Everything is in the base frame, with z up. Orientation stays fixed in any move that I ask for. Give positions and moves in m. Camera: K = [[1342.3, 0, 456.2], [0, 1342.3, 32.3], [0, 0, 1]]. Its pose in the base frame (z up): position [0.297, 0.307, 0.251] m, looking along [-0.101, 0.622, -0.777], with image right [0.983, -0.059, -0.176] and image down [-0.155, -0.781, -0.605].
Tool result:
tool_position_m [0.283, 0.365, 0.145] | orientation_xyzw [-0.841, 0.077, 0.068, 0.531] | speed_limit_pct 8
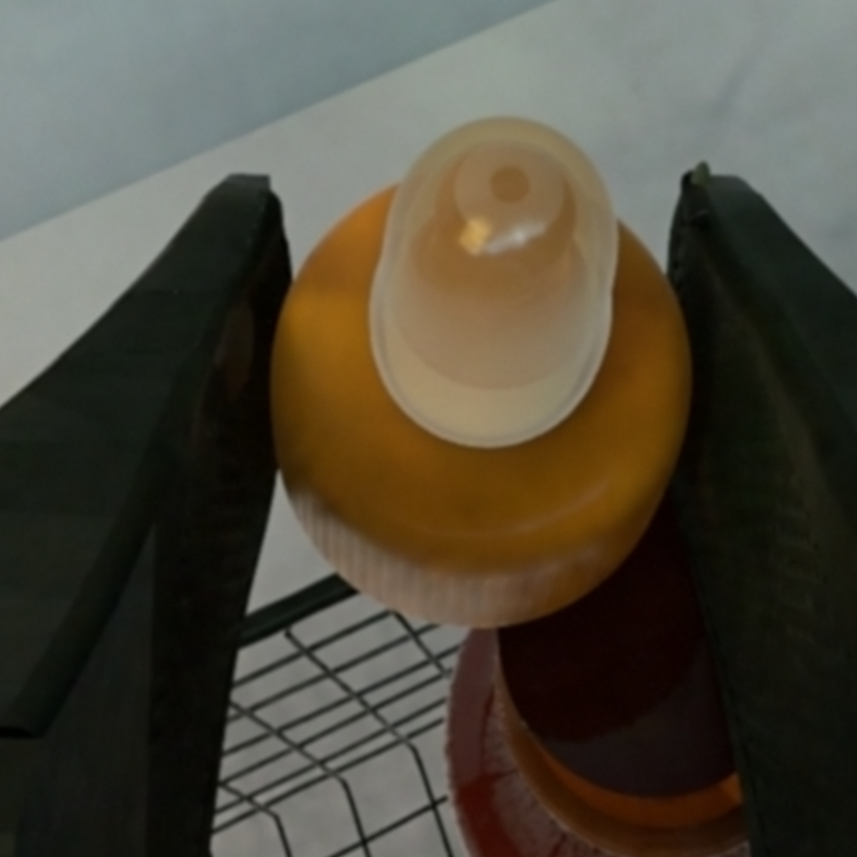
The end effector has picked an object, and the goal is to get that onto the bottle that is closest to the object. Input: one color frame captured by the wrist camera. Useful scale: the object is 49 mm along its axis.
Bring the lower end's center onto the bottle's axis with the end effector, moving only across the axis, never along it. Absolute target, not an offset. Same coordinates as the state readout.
[0.294, 0.350, 0.145]

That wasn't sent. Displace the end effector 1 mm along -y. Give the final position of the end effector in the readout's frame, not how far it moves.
[0.283, 0.364, 0.145]
